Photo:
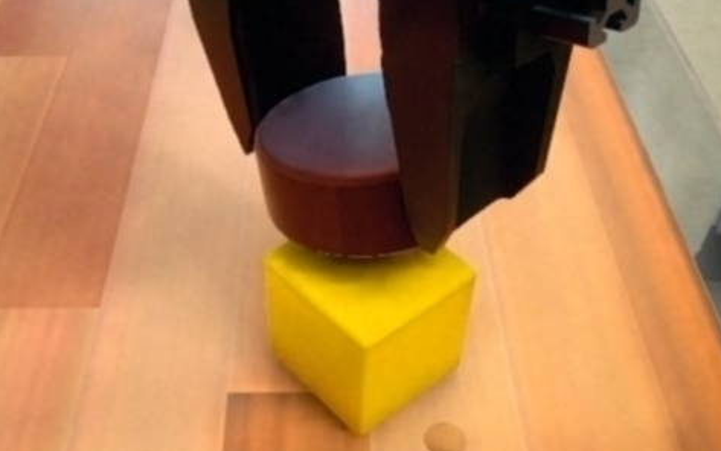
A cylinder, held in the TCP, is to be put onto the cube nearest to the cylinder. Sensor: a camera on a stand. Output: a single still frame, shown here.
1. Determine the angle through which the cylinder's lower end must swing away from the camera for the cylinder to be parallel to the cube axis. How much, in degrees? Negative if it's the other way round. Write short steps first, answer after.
Lower end at [375, 195]
10 mm back along its center line: [370, 150]
If it were straight, that would be at [377, 154]
The difference has a component of 4.3 px further from the camera
At about 3.32 px/mm, that's 4.3 / 3.32 = 1.3 mm
Its upper end leans asin(1.3 / 10) = 7° that way, so its lower end points nearer to the camera
Answer: 7
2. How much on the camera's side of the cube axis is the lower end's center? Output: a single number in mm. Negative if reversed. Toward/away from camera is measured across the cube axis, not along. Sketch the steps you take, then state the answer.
Lower end at [375, 195], cube at [369, 261]
Gap along the axis ≈ 5.5 mm
Pushed straight on, it lands at [374, 217]
Its miss has a component of 44.6 px further from the camera
Scale that way ≈ 3.55 px/mm
Offset = 44.6 / 3.55 = 12.6 mm
Answer: -12.6
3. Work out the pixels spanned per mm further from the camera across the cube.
3.7
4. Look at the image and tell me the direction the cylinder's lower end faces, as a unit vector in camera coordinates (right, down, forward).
[0.14, 0.77, 0.62]
